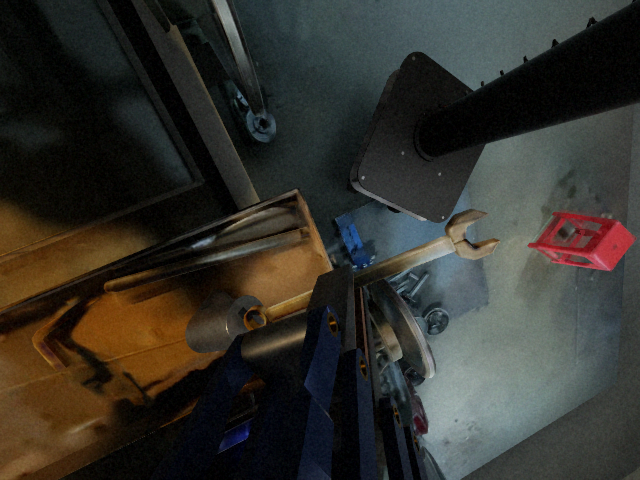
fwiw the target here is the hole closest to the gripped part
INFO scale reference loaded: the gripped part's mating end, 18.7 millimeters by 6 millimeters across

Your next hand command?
Tilt the gripped part's tail end 6° down in the image and 9° towards the camera, pivoting on its leading end. Roll it 9° counterclockwise, as seen from its tail end. Shift the gripped part 0.0030 m up in the image and 0.0059 m away from the camera. Then slide it straight in.
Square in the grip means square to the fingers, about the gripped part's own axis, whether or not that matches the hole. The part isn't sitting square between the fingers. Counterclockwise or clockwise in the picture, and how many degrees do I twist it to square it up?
Counterclockwise, 10°
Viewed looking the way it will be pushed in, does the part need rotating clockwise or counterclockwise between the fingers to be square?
counterclockwise
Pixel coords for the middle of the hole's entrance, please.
[248, 319]
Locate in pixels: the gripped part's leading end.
[248, 323]
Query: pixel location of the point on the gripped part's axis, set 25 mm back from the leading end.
[276, 312]
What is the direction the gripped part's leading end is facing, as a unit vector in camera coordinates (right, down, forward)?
[-0.86, 0.43, 0.28]
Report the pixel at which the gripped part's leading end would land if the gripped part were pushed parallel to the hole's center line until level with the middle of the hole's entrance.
[242, 325]
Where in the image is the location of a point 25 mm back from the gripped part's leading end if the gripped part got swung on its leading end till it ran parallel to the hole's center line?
[273, 317]
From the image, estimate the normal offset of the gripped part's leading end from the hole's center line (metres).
0.0066
